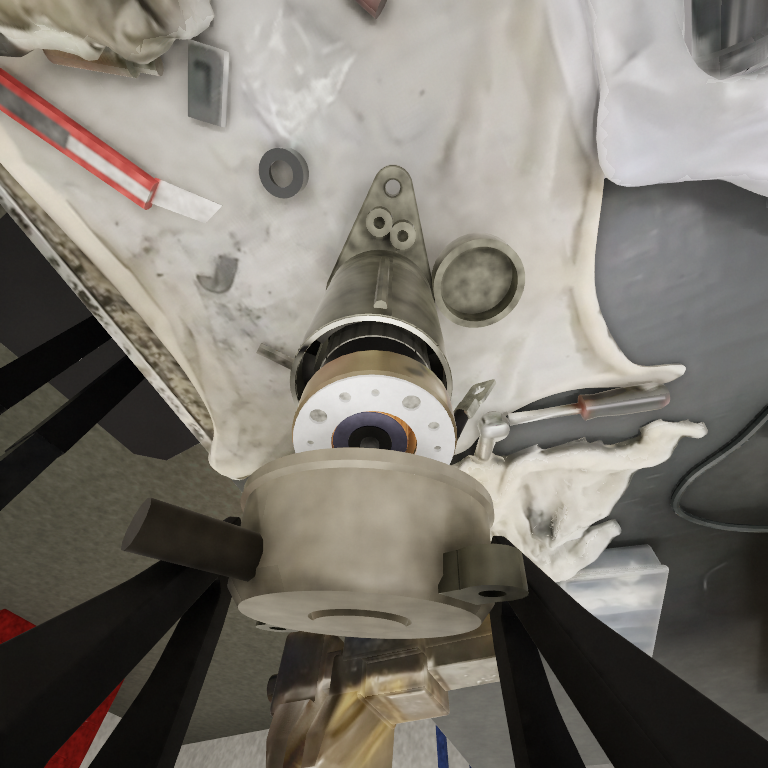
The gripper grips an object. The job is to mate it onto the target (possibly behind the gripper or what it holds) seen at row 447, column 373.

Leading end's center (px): [368, 510]
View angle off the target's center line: 41 degrees
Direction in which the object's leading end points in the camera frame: [0.05, -0.77, 0.64]
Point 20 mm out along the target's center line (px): [369, 495]
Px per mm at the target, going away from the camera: 2.4
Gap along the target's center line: 20.7 mm
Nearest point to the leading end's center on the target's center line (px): [369, 497]
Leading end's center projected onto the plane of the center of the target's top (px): [372, 460]
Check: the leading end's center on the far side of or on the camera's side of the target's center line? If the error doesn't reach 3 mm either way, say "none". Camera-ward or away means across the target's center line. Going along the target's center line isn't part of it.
Far side
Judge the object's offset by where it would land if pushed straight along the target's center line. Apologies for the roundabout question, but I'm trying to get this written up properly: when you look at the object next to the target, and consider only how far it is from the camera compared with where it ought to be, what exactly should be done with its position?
Move it closer to the camera
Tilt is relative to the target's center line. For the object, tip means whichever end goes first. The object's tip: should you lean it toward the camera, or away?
away
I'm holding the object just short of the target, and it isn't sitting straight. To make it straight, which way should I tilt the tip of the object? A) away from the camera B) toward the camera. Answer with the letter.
A
